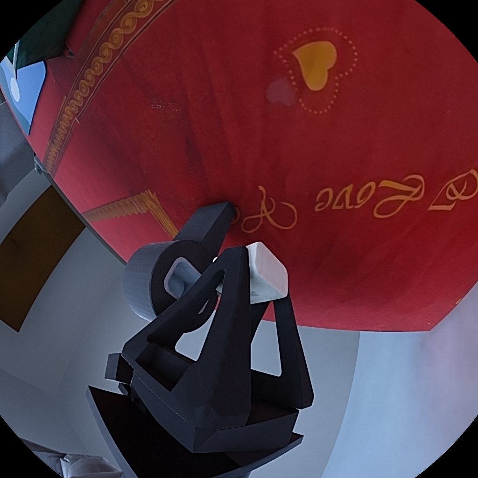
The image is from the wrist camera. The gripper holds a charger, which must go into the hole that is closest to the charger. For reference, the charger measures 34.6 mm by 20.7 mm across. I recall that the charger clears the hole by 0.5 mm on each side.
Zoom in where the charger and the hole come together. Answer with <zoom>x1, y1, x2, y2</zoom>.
<zoom>120, 160, 300, 340</zoom>
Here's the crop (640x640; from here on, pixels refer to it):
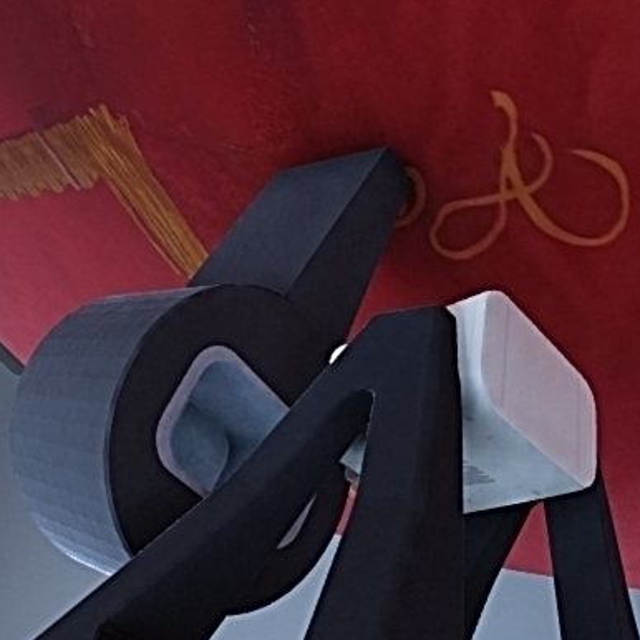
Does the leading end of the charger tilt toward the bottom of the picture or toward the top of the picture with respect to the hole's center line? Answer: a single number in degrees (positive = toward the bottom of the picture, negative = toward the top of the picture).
15
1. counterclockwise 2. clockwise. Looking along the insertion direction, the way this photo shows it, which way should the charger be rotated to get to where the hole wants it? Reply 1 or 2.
2
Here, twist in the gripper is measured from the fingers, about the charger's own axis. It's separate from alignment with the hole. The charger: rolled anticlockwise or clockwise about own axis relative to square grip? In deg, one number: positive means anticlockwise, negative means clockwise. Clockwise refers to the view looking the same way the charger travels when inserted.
-2
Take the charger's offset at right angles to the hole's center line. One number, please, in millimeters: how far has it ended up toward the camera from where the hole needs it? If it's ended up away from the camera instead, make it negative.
-8.9 mm
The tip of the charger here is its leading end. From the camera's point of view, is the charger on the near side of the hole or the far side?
The far side.
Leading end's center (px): (325, 452)
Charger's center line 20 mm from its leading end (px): (410, 430)
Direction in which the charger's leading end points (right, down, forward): [-0.79, 0.32, 0.52]
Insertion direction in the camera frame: [-0.83, 0.07, 0.56]
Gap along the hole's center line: 10.8 mm
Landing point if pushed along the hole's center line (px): (284, 447)
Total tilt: 15°
